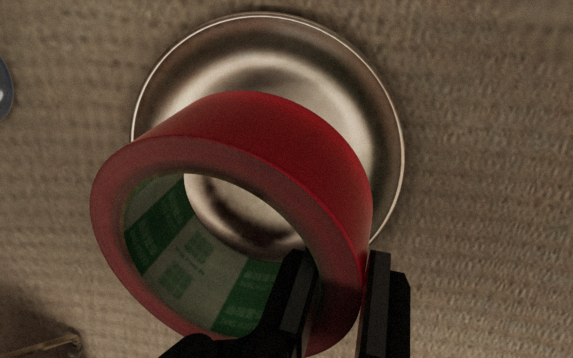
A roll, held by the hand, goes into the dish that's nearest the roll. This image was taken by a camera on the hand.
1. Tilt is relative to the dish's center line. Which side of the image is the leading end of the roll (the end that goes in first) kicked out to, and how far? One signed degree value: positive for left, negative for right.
-9°

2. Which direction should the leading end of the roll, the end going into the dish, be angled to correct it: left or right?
left

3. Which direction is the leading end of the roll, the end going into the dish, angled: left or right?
right

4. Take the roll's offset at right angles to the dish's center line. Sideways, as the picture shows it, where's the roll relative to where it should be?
Too far right

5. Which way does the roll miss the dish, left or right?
right

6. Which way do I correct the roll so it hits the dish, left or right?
left

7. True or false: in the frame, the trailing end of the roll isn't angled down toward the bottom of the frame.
False

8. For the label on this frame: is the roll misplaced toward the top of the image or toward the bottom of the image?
Bottom

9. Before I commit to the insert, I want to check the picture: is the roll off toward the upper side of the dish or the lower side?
It's off toward the lower side in the picture.

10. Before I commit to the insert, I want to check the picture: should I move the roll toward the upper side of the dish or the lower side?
Move it toward the upper side in the picture.
